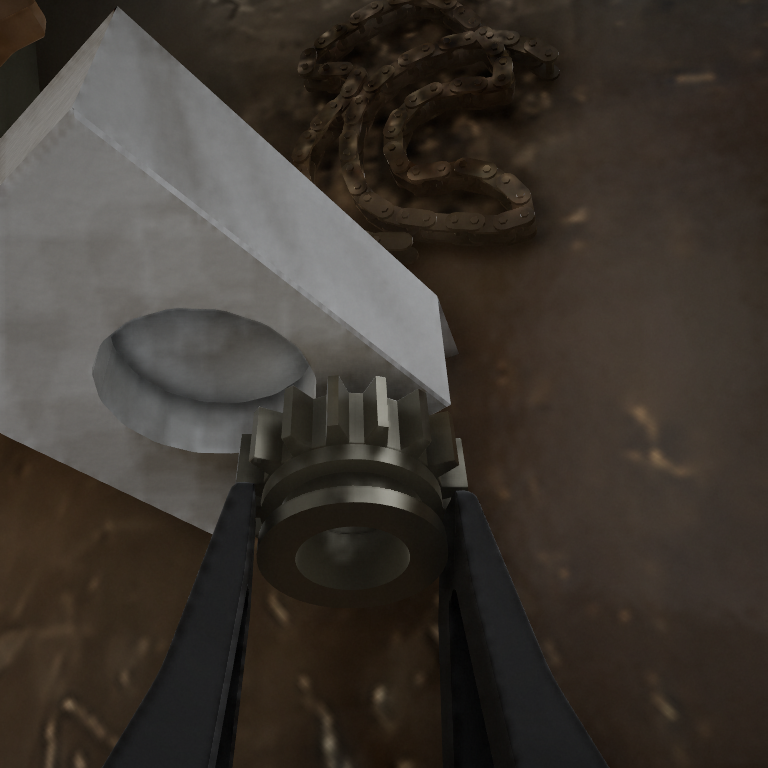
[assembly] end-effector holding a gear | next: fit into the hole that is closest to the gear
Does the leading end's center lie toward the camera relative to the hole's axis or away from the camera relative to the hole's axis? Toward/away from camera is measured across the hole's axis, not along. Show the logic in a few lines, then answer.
Leading end at (351, 452), hole at (207, 388)
Gap along the axis ≈ 11.2 mm
Pushed straight in, it lands at (350, 404)
Its miss has a component of 6.7 px away from the camera
Scale that way ≈ 3.53 px/mm
Offset = 6.7 / 3.53 = 1.9 mm
So: Away

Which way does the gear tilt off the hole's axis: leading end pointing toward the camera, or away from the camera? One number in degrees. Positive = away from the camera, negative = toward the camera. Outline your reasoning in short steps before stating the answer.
If it were straight, the gear would be seen about 54° from end-on
It's seen about 50° from end-on
Its rear end leans 54 - 50 = 4° toward the camera, so its leading end points away from the camera
So: 4
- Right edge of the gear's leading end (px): (459, 459)
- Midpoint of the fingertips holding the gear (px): (352, 499)
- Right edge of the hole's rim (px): (316, 395)
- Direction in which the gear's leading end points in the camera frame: [-0.04, -0.70, 0.71]
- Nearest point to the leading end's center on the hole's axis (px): (199, 437)
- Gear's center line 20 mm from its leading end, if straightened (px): (352, 553)
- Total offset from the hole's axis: 26.4 mm
